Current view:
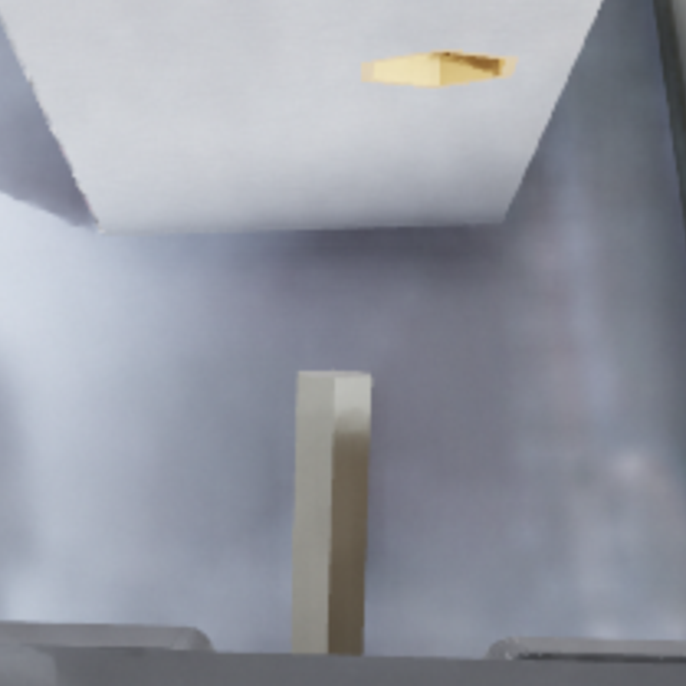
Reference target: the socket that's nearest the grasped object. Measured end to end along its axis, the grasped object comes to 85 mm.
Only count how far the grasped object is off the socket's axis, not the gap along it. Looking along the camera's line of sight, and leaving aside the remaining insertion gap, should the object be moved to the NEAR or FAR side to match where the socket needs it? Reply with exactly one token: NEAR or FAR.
FAR
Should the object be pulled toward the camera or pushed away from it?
pushed
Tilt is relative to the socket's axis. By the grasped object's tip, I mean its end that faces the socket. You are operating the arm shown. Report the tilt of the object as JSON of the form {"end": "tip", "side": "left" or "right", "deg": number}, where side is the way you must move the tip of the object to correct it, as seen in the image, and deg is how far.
{"end": "tip", "side": "left", "deg": 5}
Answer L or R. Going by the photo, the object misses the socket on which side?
L
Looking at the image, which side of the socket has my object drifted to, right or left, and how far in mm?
Left, 7 mm
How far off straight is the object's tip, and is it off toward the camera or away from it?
12°, toward the camera
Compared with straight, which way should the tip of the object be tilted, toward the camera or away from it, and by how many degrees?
Away from the camera, 12°
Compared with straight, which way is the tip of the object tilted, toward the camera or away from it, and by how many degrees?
Toward the camera, 12°
